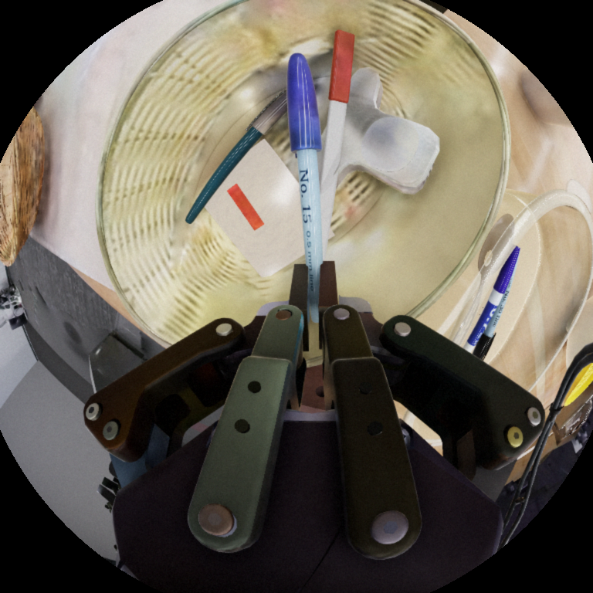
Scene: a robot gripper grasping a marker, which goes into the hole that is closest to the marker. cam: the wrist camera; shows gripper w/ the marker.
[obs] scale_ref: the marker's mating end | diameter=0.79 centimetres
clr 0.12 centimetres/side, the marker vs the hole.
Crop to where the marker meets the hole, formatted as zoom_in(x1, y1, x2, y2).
zoom_in(180, 250, 380, 450)
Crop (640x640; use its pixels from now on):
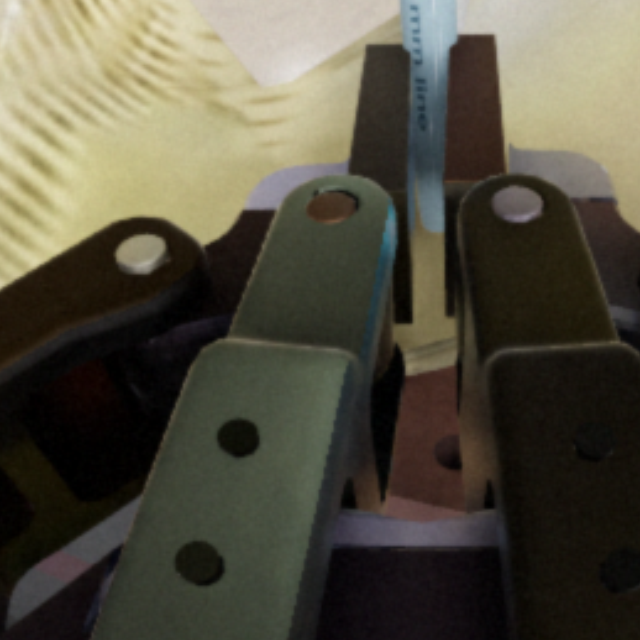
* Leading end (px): [438, 226]
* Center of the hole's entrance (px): [455, 452]
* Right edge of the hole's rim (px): [478, 454]
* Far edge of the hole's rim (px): [457, 435]
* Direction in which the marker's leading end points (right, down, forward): [0.07, 0.90, 0.44]
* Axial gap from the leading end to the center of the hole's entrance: 66 mm
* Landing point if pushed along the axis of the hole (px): [420, 458]
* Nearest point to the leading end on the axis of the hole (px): [485, 221]

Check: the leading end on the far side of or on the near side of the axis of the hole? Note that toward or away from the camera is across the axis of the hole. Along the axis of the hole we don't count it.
Near side

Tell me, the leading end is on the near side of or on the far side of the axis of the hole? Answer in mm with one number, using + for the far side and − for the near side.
-3

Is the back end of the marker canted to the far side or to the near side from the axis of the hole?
Far side

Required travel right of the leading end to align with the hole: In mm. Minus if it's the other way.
8

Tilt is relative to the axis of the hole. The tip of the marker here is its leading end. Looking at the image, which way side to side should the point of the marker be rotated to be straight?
Left
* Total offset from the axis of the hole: 8 mm
